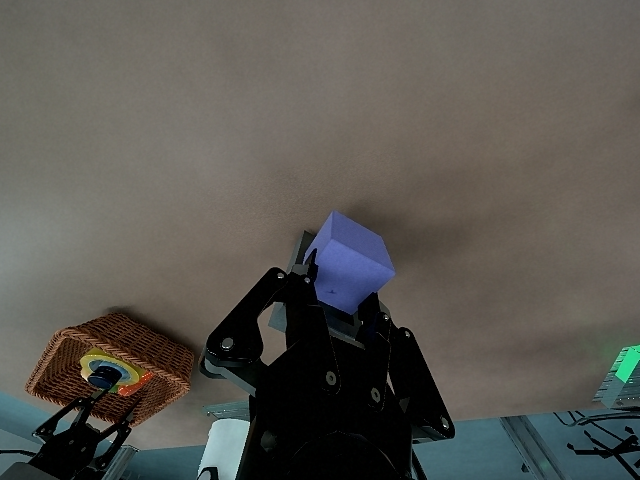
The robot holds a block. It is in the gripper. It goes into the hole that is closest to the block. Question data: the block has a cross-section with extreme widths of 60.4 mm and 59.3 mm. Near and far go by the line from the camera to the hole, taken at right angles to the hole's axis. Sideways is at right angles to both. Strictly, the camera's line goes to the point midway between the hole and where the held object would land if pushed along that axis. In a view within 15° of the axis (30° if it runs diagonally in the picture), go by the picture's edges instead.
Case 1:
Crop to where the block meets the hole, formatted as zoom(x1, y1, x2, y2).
zoom(230, 230, 380, 380)
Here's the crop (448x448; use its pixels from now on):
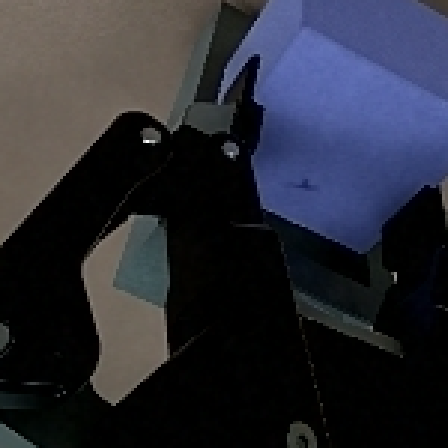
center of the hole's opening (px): (292, 181)
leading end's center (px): (287, 153)
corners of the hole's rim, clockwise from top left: (227, 93), (355, 162), (372, 289), (204, 207)
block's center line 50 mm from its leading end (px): (369, 52)
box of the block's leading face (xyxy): [194, 67, 364, 257]
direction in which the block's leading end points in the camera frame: [-0.49, 0.73, 0.48]
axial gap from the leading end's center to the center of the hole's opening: 7.2 mm
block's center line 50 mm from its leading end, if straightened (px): (373, 49)
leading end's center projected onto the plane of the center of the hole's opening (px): (276, 166)
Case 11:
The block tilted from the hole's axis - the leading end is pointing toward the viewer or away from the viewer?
away
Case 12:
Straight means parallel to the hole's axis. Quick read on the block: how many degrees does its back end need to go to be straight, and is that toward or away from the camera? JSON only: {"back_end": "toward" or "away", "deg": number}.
{"back_end": "away", "deg": 5}
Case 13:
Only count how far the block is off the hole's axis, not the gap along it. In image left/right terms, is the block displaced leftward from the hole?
Yes
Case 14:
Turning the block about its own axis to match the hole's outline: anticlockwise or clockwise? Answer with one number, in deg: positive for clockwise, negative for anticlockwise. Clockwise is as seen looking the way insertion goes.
0
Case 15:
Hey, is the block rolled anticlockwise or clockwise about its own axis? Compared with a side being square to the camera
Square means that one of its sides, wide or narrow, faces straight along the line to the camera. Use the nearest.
anticlockwise
